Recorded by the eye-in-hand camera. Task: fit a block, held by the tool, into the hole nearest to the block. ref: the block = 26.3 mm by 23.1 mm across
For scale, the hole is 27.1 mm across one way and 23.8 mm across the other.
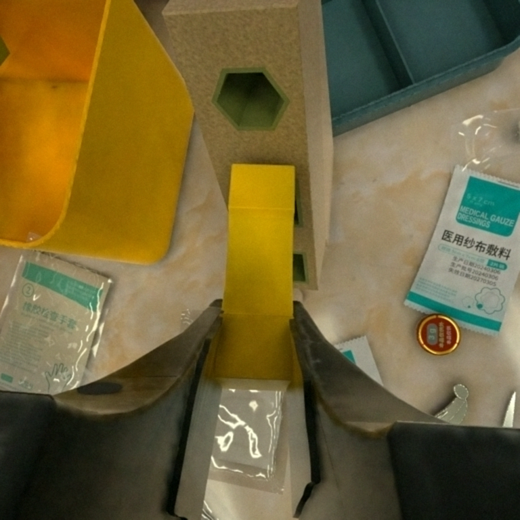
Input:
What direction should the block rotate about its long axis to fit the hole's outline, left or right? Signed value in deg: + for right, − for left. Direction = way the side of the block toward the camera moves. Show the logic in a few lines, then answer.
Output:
Across its leading end, its midline runs from (233, 183) to (292, 185)
Matched to the hole, that would run from (234, 186) to (292, 182)
So it's rolled about 10° right
Answer: -10
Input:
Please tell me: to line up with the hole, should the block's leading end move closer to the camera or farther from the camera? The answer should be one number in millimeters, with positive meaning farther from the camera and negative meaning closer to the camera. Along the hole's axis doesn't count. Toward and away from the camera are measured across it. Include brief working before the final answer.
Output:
Leading end at (263, 184), hole at (269, 203)
Gap along the axis ≈ 5.9 mm
Pushed straight in, it lands at (266, 173)
Its miss has a component of 27.4 px closer to the camera
Scale that way ≈ 1.61 px/mm
Offset = 27.4 / 1.61 = 17.0 mm
Answer: 17.0
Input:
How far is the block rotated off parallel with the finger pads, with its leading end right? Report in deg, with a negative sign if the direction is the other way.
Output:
-1
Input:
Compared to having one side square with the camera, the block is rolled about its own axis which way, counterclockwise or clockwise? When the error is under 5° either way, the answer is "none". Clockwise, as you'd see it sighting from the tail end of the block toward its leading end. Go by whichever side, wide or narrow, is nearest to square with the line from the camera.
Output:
none
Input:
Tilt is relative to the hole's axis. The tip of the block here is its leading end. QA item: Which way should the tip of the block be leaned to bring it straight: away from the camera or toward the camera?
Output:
The tip should be leaned 6° away from the camera.
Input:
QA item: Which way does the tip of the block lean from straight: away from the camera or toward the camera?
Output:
The tip leans 6° toward the camera.
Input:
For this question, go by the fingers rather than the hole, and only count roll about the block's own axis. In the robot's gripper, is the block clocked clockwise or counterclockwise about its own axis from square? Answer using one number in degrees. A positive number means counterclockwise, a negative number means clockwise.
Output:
0
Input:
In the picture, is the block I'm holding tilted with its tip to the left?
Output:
Yes
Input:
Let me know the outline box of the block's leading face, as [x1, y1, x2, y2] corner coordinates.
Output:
[231, 162, 294, 203]
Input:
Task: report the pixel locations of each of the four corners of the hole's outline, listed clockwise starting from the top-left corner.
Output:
(238, 180), (294, 182), (299, 224), (249, 221)
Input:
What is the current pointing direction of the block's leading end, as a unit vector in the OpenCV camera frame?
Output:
[0.04, -0.91, 0.42]
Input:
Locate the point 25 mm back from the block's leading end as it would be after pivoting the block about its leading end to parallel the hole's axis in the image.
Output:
(249, 234)
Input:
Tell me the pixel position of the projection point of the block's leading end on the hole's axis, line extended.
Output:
(267, 213)
